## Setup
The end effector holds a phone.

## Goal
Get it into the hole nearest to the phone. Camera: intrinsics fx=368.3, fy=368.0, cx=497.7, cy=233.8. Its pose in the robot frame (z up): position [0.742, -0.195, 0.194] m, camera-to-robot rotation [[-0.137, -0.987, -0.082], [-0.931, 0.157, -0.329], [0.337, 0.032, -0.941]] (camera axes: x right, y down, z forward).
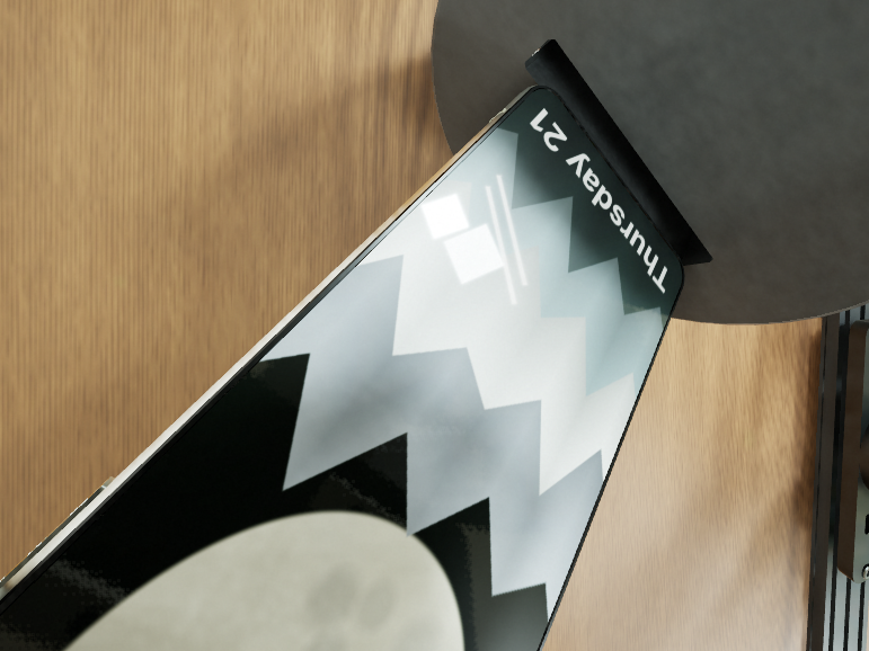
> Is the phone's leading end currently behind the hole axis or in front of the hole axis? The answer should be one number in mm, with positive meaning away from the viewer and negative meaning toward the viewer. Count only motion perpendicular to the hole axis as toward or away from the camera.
4.4
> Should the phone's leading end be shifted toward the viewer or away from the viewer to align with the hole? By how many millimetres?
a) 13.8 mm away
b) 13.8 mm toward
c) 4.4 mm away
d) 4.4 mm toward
d
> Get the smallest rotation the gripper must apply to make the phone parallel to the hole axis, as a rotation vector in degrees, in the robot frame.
[1, 1, 0]
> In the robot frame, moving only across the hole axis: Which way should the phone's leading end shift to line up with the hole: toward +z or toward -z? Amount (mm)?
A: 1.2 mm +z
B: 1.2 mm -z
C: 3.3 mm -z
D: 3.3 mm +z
D
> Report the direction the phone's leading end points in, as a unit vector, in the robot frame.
[0.55, -0.78, -0.31]
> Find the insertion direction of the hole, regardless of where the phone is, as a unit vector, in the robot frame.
[0.54, -0.77, -0.32]
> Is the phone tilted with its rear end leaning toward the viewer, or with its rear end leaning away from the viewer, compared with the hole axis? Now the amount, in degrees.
away, 1°
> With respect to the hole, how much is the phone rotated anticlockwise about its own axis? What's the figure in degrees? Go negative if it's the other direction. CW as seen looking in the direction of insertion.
-1
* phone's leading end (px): [615, 184]
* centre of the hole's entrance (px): [623, 167]
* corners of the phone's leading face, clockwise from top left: [535, 96], [553, 81], [686, 262], [664, 265]
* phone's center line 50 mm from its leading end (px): [525, 326]
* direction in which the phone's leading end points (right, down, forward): [0.54, -0.68, 0.50]
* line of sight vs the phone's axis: 44°
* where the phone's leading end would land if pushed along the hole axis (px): [618, 178]
